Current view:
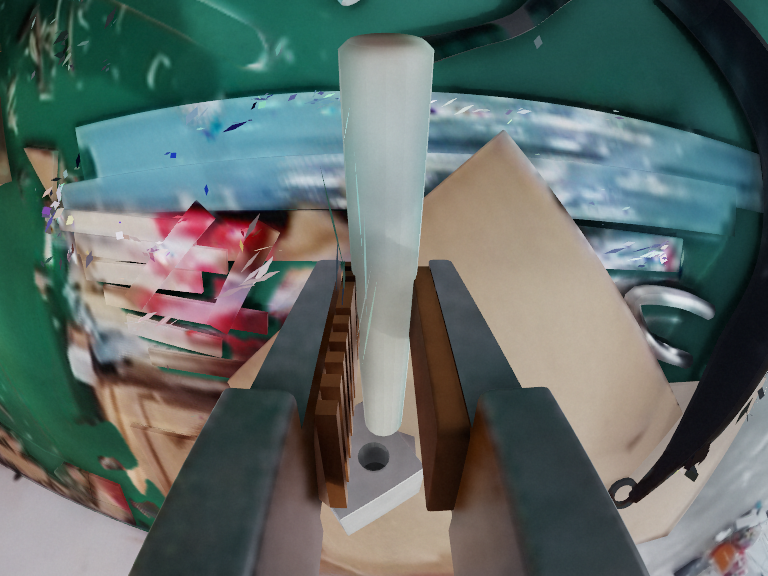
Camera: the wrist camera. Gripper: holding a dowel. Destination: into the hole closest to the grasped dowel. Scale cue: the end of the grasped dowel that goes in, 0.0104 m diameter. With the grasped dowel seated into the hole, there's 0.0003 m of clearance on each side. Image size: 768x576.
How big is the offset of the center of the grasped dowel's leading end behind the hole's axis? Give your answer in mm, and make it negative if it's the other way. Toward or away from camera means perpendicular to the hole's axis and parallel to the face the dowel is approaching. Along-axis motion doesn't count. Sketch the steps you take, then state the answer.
Leading end at (383, 420), hole at (373, 456)
Gap along the axis ≈ 30.7 mm
Pushed straight in, it lands at (383, 457)
Its miss has a component of 1.4 px toward the viewer
Scale that way ≈ 2.57 px/mm
Offset = 1.4 / 2.57 = 0.5 mm
Final answer: -0.5
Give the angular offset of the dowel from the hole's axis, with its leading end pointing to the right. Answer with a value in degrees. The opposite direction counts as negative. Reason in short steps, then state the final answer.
Leading end at (383, 420)
50 mm back along its center line: (384, 313)
If it were straight, that would be at (382, 302)
The difference has a component of 1.2 px to the right
At about 5.39 px/mm, that's 1.2 / 5.39 = 0.2 mm
Its tail end leans asin(0.2 / 50) = 0° that way
Final answer: 0
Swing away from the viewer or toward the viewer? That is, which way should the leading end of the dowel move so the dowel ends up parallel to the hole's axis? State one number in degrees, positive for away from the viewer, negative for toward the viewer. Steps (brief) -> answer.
If it were straight, the dowel would be seen about 26° from end-on
It's seen about 23° from end-on
Its tail end leans 26 - 23 = 3° toward the viewer, so its leading end points away from the viewer
Final answer: -3
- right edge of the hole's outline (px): (389, 455)
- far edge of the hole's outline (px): (373, 442)
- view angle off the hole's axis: 21 deg
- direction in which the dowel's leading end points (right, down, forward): [0.00, 0.67, 0.74]
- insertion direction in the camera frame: [0.00, 0.71, 0.71]
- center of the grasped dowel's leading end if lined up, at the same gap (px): (371, 419)
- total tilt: 3 deg
